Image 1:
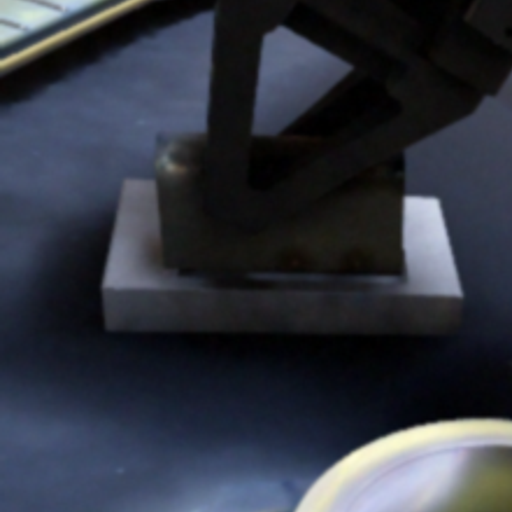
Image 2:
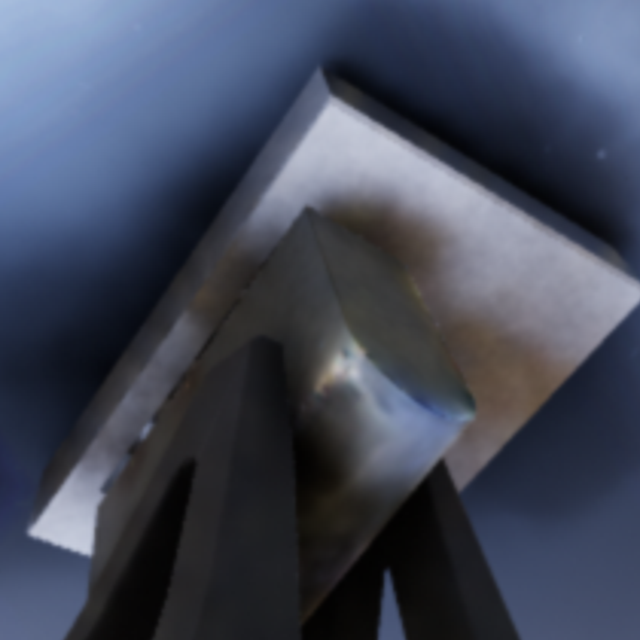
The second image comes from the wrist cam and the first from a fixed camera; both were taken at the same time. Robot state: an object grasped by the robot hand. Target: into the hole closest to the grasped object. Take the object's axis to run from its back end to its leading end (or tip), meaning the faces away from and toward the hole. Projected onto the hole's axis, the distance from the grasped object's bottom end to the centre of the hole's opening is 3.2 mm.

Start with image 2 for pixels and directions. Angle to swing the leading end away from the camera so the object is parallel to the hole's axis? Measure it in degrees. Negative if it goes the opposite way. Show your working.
If it were straight, the object would be seen about 42° from end-on
It's seen about 42° from end-on
Its back end leans 42 - 42 = 0°
Final answer: 0
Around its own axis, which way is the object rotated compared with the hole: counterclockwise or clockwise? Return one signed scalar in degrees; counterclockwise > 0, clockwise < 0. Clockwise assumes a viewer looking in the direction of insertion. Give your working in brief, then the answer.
Across its leading end, its midline runs from [191, 367] to [299, 409]
Matched to the hole, that would run from [191, 367] to [299, 409]
So it's rolled about 0°
Final answer: 0
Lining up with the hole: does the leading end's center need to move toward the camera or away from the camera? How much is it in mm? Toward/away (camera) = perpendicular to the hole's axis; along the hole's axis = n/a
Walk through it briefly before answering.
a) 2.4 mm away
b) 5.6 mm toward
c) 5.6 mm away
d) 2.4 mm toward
Image 2: leading end at [247, 388], hole at [249, 386]
Image 1: leading end at [288, 254], hole at [294, 261]
Let g be the gap along the axis, d the offset away from image 2's camera, and s the offset to the right in image 2
s ≈ -0.4 mm
In image 2 it looks 0.4 mm out along the axis: 0.66 g + 0.75 d = 0.4
In image 1 it looks -1.7 mm across the axis (right is positive): 0.82 d - 0.58 s = -1.7
Solving: g = 3.3 mm, d = -2.4 mm
Final answer: a
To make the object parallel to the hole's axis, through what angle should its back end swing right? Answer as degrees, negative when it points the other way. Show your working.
Leading end at [247, 388]
10 mm back along its center line: [253, 437]
If it were straight, that would be at [249, 437]
The difference has a component of 4.9 px right
At about 6.95 px/mm, that's 4.9 / 6.95 = 0.7 mm
Its back end leans asin(0.7 / 10) = 4° that way, so its leading end points left
Final answer: -4
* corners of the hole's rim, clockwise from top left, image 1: [173, 238], [404, 248], [411, 284], [169, 276]
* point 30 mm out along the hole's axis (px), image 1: [296, 169]
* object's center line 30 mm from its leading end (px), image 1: [285, 158]
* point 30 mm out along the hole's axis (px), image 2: [256, 553]
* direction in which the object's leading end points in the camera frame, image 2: [-0.17, -0.41, 0.90]
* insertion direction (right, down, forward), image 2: [-0.10, -0.40, 0.91]
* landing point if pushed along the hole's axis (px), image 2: [246, 374]
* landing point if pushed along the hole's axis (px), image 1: [288, 264]
